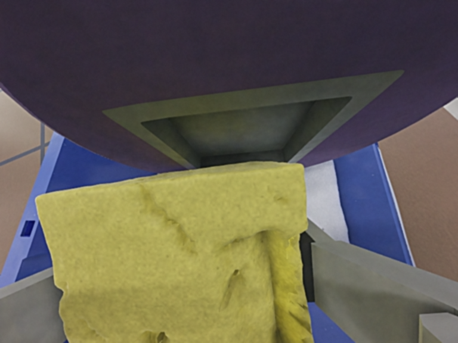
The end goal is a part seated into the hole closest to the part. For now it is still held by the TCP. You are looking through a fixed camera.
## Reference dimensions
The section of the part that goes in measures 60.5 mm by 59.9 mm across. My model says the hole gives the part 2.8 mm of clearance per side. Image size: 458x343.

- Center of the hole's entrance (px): [241, 151]
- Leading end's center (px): [198, 169]
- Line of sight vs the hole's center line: 67°
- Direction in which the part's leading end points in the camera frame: [-0.13, -0.99, -0.07]
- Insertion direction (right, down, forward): [-0.06, -0.97, 0.26]
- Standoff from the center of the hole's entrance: 12 mm
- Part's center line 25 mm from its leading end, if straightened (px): [198, 231]
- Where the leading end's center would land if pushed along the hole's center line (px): [198, 144]
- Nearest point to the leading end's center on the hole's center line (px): [243, 173]
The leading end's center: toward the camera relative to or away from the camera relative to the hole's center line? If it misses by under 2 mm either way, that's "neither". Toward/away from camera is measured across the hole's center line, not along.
Toward
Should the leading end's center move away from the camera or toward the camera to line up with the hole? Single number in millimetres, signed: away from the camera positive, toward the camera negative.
+11
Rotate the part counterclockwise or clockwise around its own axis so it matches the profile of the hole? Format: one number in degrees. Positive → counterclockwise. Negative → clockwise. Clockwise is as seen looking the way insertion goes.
+2
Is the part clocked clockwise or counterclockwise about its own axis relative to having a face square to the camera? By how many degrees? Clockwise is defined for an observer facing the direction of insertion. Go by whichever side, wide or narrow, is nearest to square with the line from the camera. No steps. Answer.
Counterclockwise, 16°
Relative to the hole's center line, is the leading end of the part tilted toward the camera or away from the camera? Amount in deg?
Toward, 19°
